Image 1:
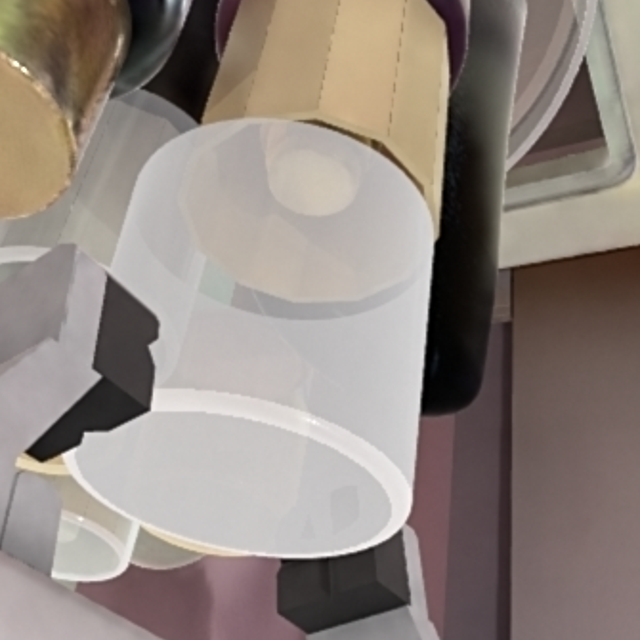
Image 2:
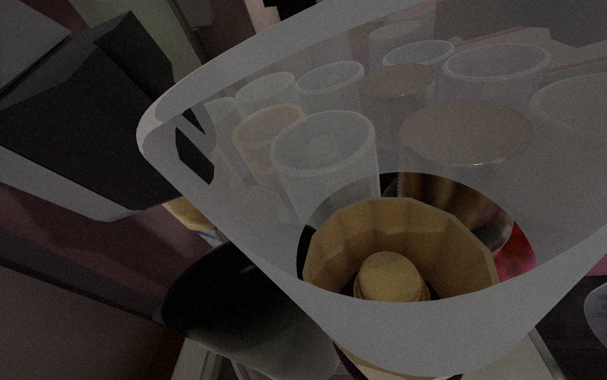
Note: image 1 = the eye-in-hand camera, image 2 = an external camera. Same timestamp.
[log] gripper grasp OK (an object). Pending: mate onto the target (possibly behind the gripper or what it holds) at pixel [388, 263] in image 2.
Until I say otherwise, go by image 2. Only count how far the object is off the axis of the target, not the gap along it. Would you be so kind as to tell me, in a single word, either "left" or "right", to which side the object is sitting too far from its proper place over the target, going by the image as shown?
right
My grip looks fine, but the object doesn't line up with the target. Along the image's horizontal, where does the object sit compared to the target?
To the right of it.
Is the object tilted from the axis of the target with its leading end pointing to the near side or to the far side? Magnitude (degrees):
near side, 1°
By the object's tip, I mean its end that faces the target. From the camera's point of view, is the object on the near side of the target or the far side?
The far side.
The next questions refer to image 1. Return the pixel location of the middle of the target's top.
(305, 217)
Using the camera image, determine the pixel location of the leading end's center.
(280, 231)
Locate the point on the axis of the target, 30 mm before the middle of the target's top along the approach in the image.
(277, 361)
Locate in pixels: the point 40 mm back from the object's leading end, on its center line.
(236, 450)
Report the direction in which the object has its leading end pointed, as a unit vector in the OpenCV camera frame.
[0.18, -0.82, 0.54]
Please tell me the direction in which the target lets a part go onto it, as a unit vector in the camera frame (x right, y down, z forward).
[0.18, -0.77, 0.61]
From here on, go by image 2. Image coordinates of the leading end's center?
(392, 242)
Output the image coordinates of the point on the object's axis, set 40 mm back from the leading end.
(362, 65)
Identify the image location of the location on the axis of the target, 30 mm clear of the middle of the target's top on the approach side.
(386, 171)
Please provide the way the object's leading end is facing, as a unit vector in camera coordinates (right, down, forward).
[0.35, 0.69, 0.64]
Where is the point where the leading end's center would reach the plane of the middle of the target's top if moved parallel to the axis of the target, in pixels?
(392, 250)
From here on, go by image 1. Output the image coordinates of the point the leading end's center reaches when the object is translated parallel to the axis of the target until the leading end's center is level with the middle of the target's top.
(283, 214)
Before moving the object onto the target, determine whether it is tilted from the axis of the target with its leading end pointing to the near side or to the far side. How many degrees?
near side, 5°
